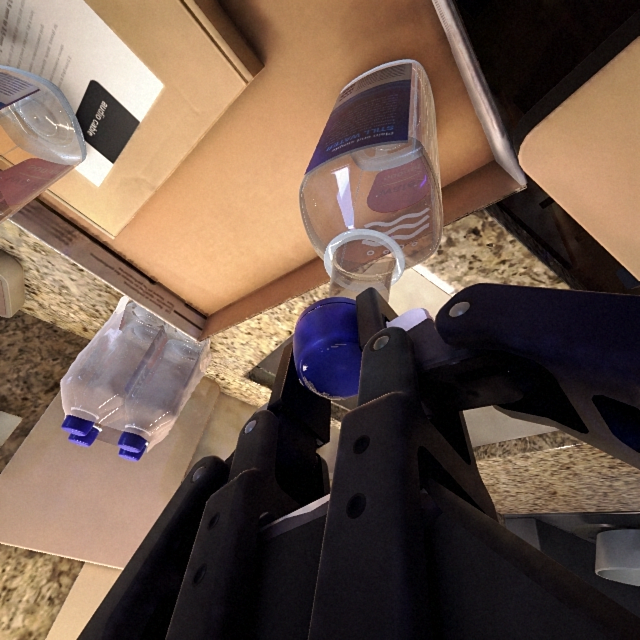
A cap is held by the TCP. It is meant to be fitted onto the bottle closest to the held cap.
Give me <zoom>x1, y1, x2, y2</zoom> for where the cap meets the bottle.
<zoom>240, 220, 440, 420</zoom>
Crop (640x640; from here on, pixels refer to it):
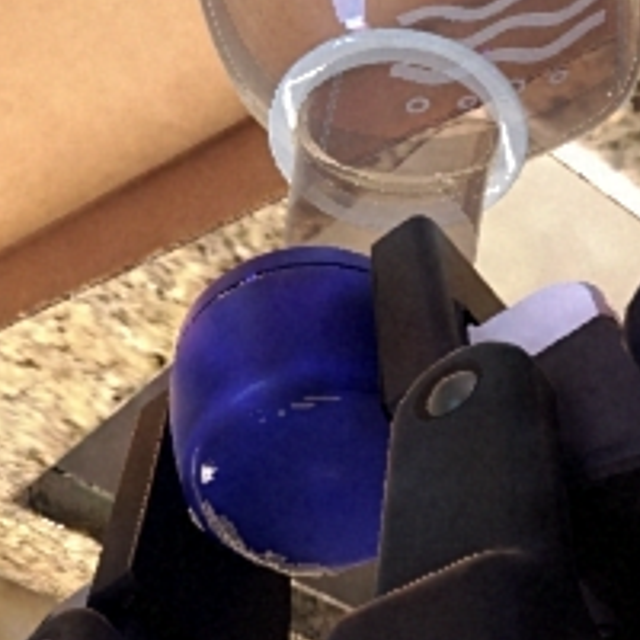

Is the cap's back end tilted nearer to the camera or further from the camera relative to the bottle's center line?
nearer

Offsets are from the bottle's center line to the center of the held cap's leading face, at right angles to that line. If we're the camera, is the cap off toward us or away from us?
away from us

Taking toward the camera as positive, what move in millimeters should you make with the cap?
5 mm

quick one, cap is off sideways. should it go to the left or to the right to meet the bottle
to the right

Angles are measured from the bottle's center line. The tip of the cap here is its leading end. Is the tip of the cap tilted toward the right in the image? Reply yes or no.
no

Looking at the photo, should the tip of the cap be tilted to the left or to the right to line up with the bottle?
To the right.

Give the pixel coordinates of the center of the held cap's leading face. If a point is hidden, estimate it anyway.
(303, 350)

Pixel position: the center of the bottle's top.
(377, 244)

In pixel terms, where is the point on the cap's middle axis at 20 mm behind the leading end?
(323, 473)

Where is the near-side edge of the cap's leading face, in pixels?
(312, 240)

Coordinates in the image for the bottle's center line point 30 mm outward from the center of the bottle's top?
(343, 458)

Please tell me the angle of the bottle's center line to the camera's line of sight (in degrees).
47°

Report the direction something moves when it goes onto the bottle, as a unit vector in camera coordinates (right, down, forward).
[0.19, -0.77, 0.61]

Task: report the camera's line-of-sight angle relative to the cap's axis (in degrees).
39°

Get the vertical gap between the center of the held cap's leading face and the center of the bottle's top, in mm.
14 mm

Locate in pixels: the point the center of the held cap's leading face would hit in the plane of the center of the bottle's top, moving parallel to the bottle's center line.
(321, 263)

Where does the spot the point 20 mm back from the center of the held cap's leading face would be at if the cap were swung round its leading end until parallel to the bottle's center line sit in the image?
(272, 501)
